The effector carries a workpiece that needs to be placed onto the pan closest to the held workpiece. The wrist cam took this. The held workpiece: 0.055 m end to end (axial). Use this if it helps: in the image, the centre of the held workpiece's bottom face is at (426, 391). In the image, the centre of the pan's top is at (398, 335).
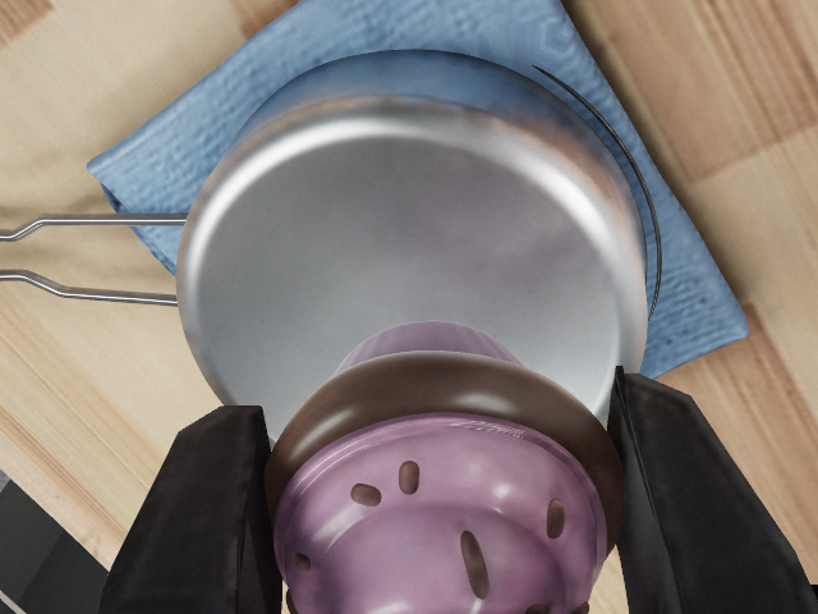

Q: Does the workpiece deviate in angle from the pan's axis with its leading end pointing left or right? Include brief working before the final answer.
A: Leading end at (426, 391)
30 mm back along its center line: (441, 534)
If it were straight, that would be at (394, 525)
The difference has a component of 47.6 px right
At about 7.41 px/mm, that's 47.6 / 7.41 = 6.4 mm
Its back end leans asin(6.4 / 30) = 12° that way, so its leading end points left
=> Left
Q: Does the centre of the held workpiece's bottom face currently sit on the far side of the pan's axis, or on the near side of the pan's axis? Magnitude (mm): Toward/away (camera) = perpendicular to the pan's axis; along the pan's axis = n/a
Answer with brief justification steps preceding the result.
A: Leading end at (426, 391), pan at (398, 335)
Gap along the axis ≈ 23.1 mm
Pushed straight on, it lands at (444, 314)
Its miss has a component of 32.2 px to the near side
Scale that way ≈ 4.49 px/mm
Offset = 32.2 / 4.49 = 7.2 mm
=> Near side, 7.2 mm
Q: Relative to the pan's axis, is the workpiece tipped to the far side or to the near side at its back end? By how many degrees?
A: 0 degrees
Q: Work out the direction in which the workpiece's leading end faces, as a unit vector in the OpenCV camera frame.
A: [-0.05, -0.57, 0.82]
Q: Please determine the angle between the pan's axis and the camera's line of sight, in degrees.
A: 35 degrees
